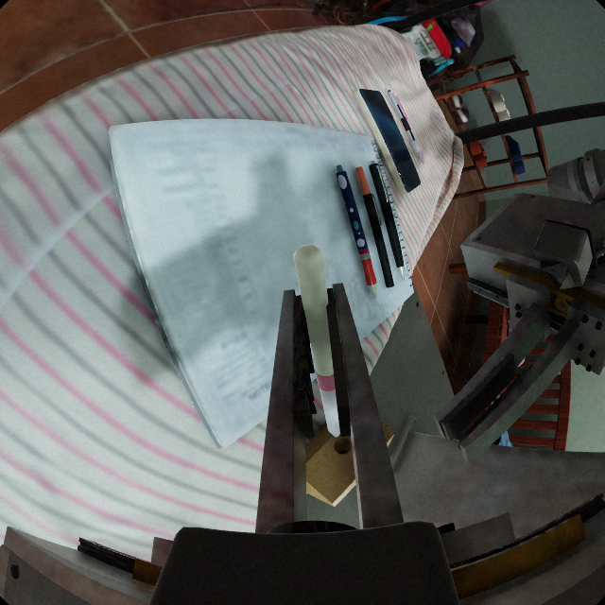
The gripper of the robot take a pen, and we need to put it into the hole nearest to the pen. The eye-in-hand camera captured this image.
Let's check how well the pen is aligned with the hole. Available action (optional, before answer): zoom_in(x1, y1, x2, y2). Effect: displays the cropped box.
zoom_in(290, 370, 390, 470)
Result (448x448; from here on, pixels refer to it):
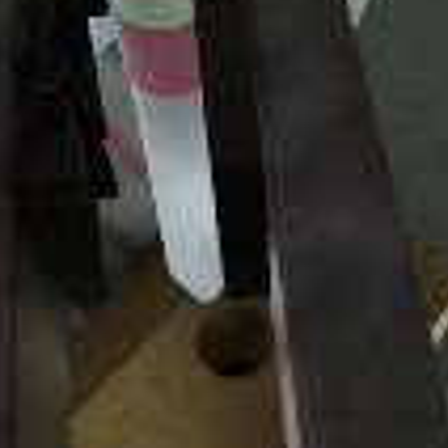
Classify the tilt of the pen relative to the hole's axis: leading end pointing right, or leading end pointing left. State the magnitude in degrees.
1.1° right
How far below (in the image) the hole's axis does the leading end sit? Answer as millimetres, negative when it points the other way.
-5.6
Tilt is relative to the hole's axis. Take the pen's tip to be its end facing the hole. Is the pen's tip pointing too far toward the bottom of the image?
Yes
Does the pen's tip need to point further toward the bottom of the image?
No
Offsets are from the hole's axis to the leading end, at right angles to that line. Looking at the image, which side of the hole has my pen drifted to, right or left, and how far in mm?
Left, 3.7 mm
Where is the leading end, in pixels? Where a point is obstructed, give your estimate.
[206, 292]
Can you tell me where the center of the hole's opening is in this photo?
[235, 342]
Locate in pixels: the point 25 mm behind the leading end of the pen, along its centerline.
[195, 217]
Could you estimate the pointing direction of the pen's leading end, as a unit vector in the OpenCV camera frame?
[0.15, 0.75, 0.65]
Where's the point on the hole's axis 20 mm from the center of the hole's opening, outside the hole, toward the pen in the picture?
[233, 307]
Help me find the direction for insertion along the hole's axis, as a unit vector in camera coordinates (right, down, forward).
[0.13, 0.67, 0.73]
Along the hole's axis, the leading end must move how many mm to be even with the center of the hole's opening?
Can't tell exactly when looking along the axis: probably 0 to 15 mm. A look from the side would help.
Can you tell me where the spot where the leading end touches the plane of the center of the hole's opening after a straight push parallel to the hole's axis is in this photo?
[208, 308]
